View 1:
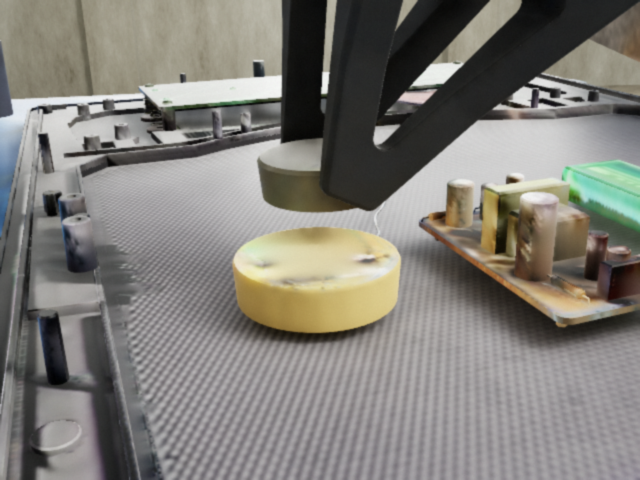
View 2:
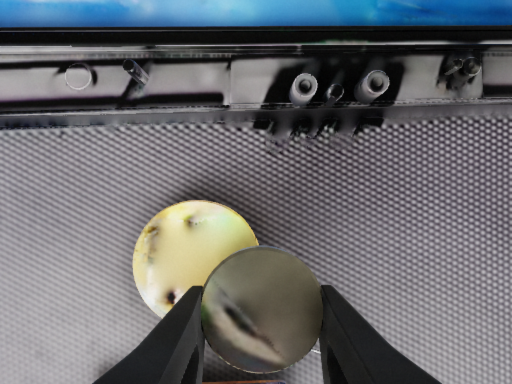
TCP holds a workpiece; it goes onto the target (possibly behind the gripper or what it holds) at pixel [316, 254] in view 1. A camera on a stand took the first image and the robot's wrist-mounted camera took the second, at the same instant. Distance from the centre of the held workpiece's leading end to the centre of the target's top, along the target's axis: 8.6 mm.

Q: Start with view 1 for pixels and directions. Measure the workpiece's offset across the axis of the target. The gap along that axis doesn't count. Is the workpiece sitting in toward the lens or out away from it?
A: out

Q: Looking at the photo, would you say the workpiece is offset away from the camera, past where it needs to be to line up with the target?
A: Yes

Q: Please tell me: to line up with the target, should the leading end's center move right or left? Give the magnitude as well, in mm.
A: 2.1 mm left

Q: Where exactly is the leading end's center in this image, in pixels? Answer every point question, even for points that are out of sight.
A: (323, 192)

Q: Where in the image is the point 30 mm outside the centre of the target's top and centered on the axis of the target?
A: (313, 127)

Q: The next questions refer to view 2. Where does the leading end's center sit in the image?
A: (261, 300)

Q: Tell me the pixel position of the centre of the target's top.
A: (196, 265)

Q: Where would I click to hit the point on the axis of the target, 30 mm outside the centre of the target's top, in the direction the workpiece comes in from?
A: (178, 292)

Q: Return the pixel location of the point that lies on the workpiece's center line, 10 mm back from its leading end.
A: (261, 311)

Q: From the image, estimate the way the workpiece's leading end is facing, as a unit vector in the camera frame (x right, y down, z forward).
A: [0.00, 0.00, 1.00]

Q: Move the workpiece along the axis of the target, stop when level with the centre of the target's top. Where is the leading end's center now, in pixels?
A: (260, 292)

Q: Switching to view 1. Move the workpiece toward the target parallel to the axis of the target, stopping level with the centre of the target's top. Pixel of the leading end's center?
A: (324, 223)
